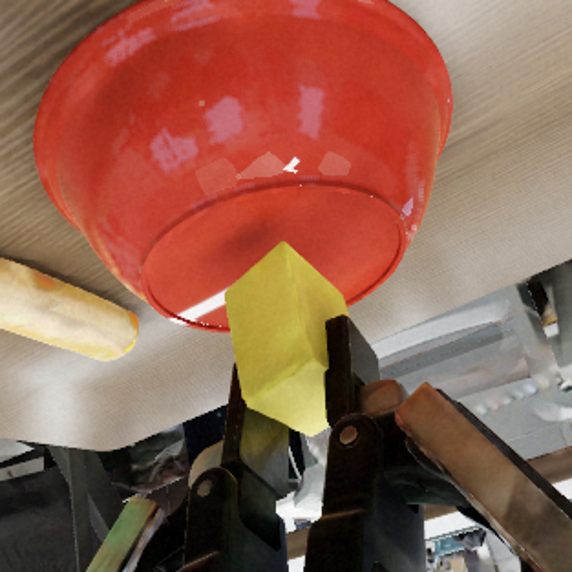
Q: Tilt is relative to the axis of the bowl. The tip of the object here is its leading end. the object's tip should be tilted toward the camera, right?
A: yes

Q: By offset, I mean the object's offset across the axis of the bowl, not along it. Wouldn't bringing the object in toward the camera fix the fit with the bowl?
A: No
